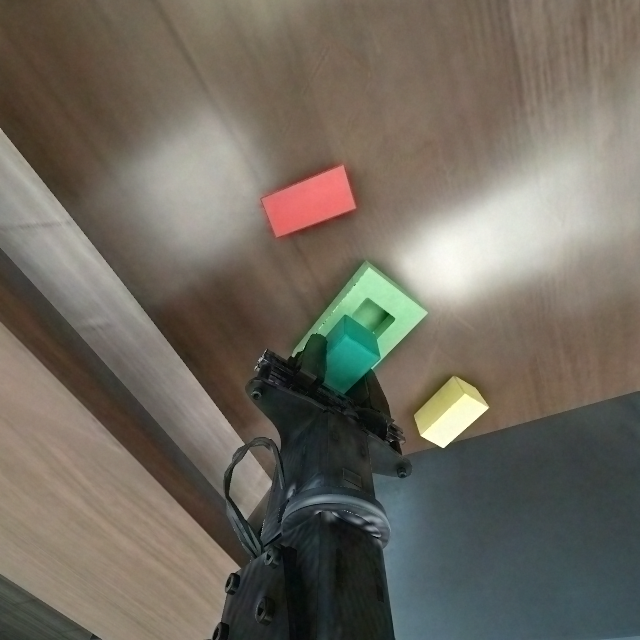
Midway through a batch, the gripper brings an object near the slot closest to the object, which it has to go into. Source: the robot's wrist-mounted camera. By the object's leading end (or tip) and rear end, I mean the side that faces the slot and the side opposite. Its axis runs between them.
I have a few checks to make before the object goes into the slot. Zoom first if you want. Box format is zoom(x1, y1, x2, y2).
zoom(230, 220, 440, 430)
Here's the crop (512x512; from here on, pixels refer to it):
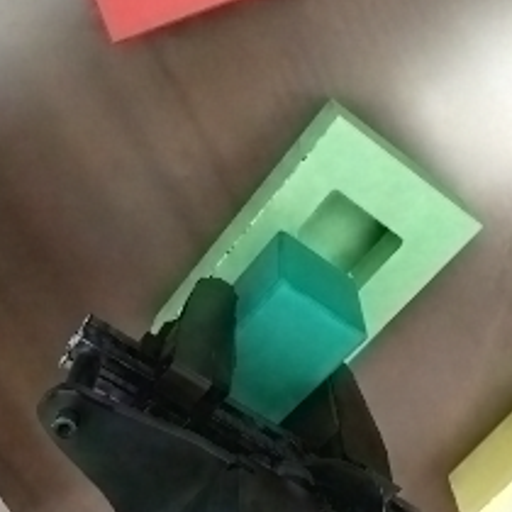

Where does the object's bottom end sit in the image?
(257, 322)

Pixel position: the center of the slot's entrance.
(309, 282)

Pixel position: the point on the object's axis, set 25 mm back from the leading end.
(255, 373)

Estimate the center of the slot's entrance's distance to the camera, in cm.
22.6 cm

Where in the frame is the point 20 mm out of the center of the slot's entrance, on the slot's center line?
(313, 311)

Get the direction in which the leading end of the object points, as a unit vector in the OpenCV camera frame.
[0.07, -0.46, 0.88]

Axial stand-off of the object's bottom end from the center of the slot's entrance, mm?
23 mm

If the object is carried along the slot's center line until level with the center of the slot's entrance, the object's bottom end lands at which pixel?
(258, 288)

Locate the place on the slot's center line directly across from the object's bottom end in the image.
(313, 315)

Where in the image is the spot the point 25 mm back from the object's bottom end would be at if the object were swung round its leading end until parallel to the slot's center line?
(255, 367)

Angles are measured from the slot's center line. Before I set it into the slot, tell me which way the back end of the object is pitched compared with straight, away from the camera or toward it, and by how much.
Away from the camera by 4°

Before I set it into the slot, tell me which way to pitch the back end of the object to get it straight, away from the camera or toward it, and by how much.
Toward the camera by 4°

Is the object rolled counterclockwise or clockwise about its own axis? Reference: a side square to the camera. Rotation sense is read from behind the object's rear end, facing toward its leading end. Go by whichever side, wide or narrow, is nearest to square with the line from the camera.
Clockwise

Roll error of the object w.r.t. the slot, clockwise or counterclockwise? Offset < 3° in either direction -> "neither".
neither

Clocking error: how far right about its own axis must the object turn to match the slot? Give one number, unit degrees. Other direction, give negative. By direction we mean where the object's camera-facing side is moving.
0

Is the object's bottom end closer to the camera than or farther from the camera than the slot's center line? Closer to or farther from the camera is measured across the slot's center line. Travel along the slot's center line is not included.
Farther

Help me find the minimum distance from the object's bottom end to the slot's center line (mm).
17 mm
